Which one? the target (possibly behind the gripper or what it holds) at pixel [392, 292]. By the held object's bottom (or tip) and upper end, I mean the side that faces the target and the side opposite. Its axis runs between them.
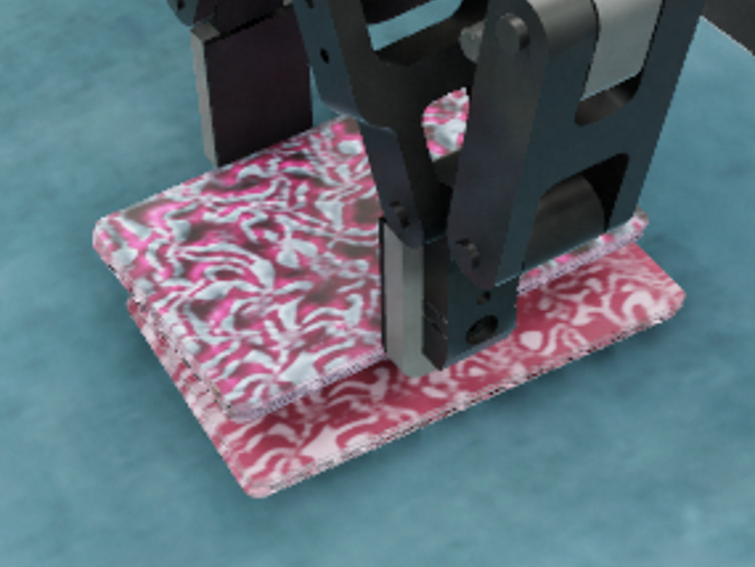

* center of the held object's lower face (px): (357, 236)
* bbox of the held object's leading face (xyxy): [87, 75, 651, 428]
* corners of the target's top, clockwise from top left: (122, 285), (511, 121), (695, 299), (254, 491)
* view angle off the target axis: 42°
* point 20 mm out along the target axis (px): (390, 221)
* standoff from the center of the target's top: 9.8 mm
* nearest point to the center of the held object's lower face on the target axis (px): (391, 258)
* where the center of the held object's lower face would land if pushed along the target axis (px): (359, 270)
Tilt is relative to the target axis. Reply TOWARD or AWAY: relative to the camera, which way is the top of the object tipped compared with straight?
AWAY
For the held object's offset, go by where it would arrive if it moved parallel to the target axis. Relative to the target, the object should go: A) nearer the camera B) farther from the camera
A
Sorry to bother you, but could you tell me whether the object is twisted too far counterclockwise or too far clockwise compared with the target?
Counterclockwise
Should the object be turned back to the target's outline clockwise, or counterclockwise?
clockwise
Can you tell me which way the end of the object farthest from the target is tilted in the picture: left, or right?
Right
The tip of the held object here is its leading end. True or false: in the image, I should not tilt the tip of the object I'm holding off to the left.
True
